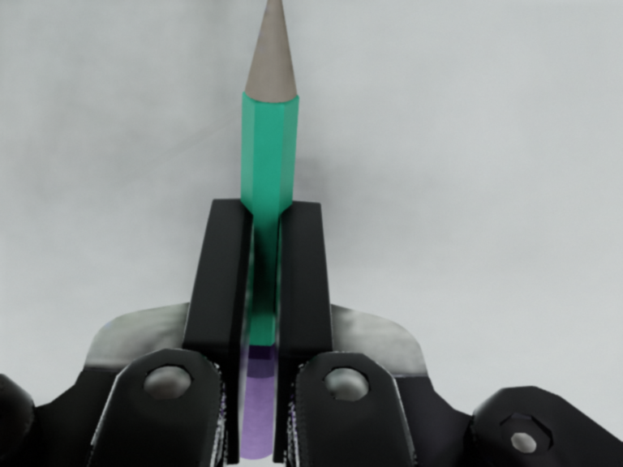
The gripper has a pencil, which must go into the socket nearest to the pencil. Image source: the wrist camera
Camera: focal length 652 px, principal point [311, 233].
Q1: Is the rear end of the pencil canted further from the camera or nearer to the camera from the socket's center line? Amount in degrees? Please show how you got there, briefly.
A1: If it were straight, the pencil would be seen about 28° from end-on
It's seen about 47° from end-on
Its rear end leans 47 - 28 = 19° further from the camera, so its leading end points nearer to the camera
Final answer: 19 degrees further
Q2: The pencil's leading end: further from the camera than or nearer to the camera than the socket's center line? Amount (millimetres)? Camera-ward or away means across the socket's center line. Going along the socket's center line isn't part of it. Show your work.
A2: Leading end at [260, 333], socket at [260, 339]
Gap along the axis ≈ 1.8 mm
Pushed straight in, it lands at [260, 337]
Its miss has a component of 2.4 px further from the camera
Scale that way ≈ 4.71 px/mm
Offset = 2.4 / 4.71 = 0.5 mm
Final answer: 0.5 mm further
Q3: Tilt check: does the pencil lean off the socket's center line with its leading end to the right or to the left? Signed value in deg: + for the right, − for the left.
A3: 1
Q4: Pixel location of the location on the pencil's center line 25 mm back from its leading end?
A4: [265, 222]
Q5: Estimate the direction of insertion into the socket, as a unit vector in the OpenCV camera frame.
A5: [-0.10, 0.60, 0.79]
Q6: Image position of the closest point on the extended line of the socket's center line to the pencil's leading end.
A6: [260, 335]
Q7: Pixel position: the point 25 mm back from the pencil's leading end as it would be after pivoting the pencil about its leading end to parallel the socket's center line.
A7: [266, 257]
